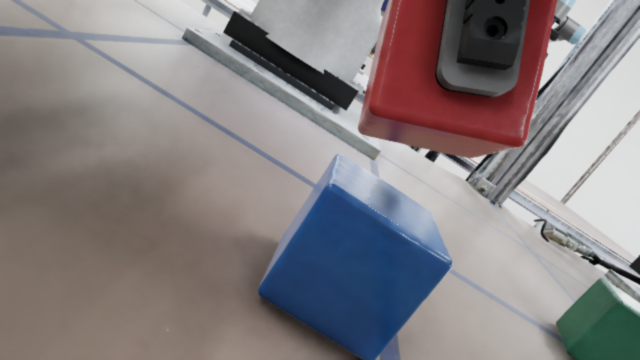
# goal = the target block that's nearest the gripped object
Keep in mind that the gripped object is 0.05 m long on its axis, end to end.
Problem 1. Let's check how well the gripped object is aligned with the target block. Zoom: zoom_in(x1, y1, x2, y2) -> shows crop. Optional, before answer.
zoom_in(270, 0, 590, 320)
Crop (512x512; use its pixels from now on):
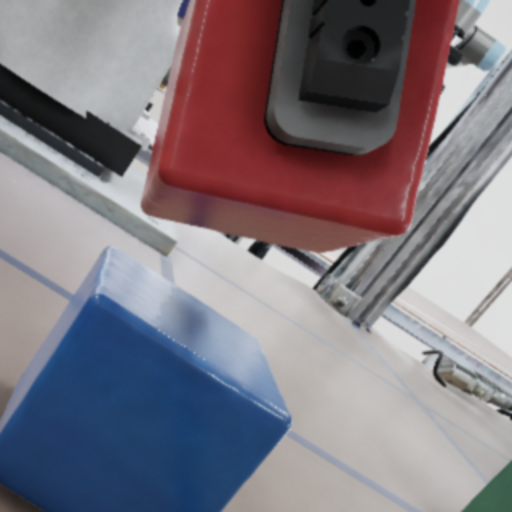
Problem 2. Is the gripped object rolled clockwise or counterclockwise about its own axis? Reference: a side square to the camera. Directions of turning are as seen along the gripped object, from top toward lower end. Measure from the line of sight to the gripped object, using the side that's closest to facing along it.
Counterclockwise
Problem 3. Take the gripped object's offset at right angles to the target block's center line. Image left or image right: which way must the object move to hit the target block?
Image right
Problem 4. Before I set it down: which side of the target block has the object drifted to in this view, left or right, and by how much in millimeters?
Left, 1.0 millimeters
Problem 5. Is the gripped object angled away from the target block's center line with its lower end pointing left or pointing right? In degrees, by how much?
Right, 23°
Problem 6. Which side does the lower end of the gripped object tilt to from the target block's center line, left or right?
Right
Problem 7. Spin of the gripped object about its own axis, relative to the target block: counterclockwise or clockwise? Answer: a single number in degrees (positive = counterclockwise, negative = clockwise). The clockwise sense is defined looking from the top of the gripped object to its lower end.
-2
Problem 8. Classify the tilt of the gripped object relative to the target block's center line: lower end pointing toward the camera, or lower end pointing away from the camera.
Toward
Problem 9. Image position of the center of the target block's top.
(191, 318)
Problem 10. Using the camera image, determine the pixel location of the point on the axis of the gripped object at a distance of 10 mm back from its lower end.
(262, 181)
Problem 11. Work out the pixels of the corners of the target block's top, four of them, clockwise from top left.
(109, 240), (261, 336), (298, 419), (95, 292)
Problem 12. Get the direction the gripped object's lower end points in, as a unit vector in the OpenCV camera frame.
[-0.22, 0.98, -0.02]
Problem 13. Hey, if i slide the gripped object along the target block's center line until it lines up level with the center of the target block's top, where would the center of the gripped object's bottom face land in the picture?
(186, 317)
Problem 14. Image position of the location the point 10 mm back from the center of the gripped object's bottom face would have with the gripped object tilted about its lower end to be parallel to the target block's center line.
(280, 187)
